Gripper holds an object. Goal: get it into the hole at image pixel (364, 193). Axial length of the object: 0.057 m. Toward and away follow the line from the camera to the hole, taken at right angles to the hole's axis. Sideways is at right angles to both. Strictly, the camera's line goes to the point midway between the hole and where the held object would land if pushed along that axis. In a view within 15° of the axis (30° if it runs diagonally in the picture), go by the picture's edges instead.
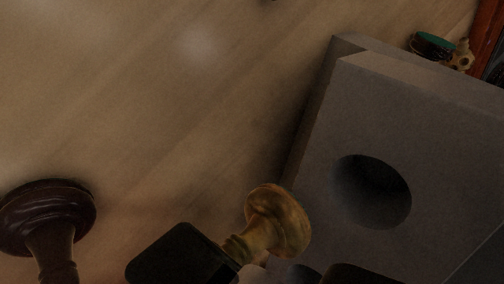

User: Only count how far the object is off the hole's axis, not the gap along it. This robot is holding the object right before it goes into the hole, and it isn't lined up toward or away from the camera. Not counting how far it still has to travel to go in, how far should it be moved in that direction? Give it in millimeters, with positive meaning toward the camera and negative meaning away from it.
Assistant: +22 mm

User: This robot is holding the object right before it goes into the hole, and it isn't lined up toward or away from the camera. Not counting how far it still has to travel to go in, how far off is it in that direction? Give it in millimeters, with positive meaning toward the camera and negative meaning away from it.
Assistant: -22 mm

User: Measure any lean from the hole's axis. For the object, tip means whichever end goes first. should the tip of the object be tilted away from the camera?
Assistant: yes

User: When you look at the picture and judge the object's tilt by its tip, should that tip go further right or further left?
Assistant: The tip should go further left.

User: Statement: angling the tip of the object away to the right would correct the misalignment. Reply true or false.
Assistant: false

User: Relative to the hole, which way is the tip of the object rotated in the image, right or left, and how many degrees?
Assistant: Right, 5 degrees

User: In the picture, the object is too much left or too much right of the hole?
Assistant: Too much left

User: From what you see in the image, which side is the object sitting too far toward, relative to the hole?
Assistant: The left
